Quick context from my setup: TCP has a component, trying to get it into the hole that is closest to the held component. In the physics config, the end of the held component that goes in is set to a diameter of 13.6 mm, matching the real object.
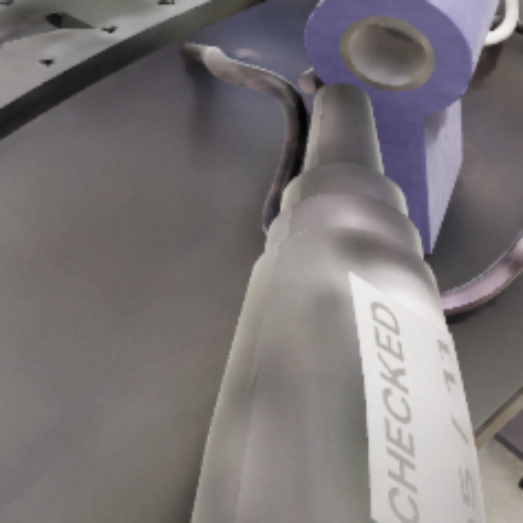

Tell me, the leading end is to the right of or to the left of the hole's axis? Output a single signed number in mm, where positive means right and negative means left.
-3
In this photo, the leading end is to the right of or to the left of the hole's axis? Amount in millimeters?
left, 3 mm
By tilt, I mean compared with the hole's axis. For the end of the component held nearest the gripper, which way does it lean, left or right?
right
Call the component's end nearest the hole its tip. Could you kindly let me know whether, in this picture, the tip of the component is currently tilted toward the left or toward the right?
The tip is tilted toward the left.
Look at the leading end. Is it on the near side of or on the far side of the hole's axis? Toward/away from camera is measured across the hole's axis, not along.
far side
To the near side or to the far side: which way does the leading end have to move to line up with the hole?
near side
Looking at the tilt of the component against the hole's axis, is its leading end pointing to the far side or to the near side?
near side
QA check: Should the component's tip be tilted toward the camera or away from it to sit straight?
The tip should be tilted 2° away from the camera.
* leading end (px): (342, 102)
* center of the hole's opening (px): (387, 54)
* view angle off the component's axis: 39 deg
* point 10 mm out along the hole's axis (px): (376, 74)
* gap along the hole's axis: 23 mm
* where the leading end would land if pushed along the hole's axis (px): (371, 52)
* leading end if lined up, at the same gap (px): (359, 104)
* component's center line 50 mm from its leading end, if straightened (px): (257, 261)
